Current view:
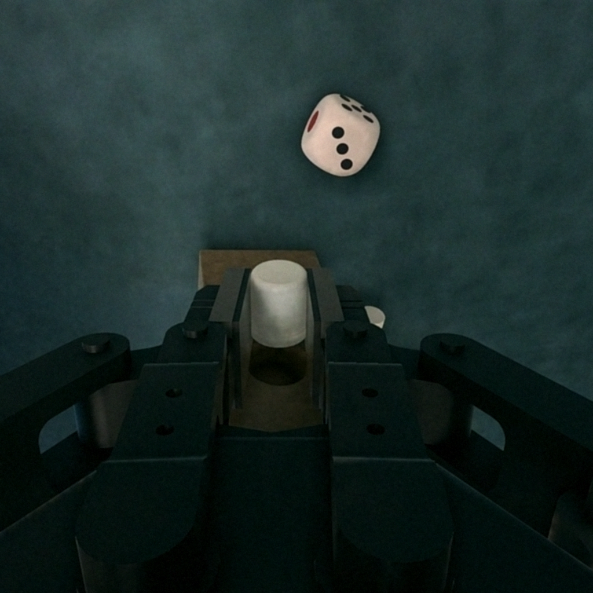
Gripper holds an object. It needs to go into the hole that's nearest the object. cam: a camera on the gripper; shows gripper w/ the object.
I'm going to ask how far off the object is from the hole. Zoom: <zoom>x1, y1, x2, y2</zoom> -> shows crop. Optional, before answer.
<zoom>180, 230, 360, 410</zoom>
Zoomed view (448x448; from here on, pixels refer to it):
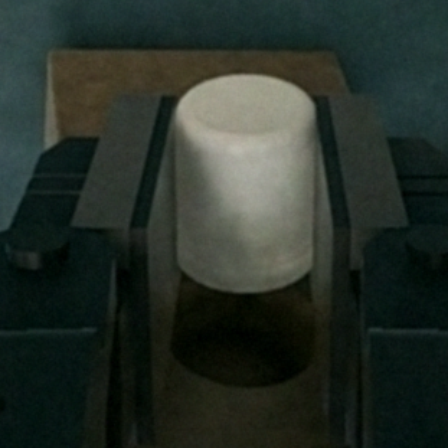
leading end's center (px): (246, 248)
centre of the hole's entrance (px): (241, 326)
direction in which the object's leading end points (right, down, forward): [-0.02, 0.83, 0.55]
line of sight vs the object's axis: 53°
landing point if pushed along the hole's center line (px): (240, 285)
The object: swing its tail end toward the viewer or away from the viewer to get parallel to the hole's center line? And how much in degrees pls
toward, 5°
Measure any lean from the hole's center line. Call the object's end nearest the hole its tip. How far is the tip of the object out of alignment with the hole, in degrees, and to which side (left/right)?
7 degrees, right
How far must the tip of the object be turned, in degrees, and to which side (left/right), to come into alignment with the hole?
7 degrees, left
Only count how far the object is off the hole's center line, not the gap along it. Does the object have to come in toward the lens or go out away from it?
in
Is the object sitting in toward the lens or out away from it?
out
